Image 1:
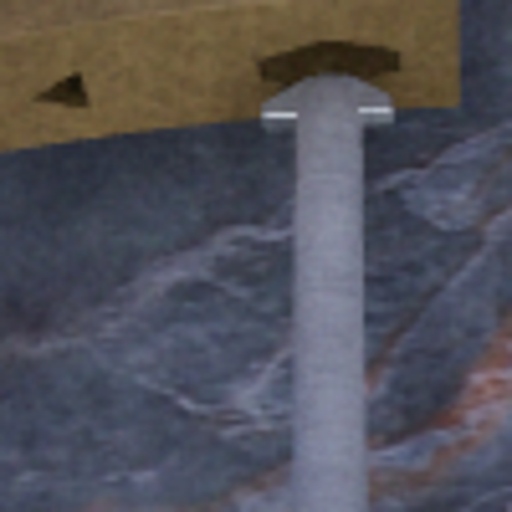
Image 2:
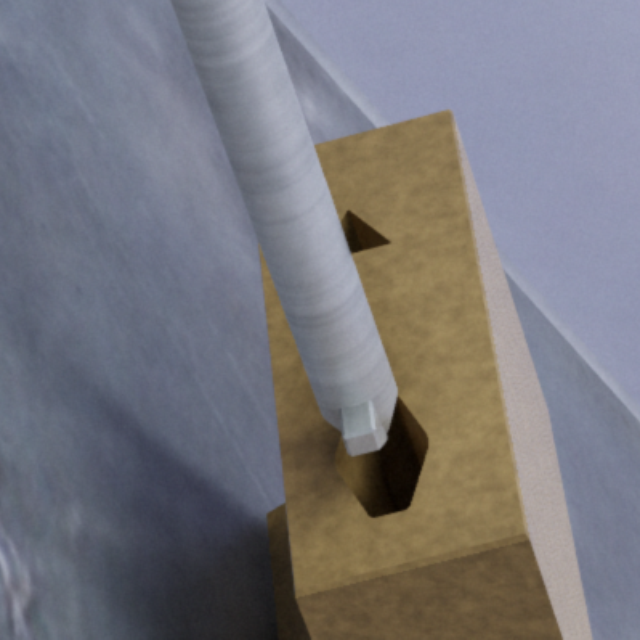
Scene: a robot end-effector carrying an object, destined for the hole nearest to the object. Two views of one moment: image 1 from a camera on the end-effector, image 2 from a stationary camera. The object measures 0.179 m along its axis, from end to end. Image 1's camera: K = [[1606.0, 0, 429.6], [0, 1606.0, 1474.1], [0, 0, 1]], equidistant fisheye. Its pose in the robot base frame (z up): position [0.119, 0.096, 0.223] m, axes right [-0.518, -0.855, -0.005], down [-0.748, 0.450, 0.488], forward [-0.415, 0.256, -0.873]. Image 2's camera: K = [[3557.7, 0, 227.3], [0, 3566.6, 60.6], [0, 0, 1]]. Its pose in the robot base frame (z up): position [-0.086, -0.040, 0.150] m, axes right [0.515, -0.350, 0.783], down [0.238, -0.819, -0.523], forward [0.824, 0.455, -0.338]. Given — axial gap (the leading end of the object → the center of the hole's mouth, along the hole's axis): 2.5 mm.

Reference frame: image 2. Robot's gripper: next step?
It's lined up and straight, so push it straight in.
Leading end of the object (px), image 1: (328, 81)
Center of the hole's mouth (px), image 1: (329, 64)
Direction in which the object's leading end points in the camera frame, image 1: [-0.03, -0.99, -0.12]
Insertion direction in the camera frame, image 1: [-0.04, -0.99, -0.12]
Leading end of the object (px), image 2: (370, 431)
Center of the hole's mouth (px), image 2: (381, 451)
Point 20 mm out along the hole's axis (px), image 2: (322, 287)
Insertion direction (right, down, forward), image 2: [0.28, 0.76, 0.59]
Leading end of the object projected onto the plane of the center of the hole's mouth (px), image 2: (377, 451)
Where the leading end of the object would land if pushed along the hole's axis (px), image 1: (328, 66)

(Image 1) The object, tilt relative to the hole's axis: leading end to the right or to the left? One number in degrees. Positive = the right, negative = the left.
1
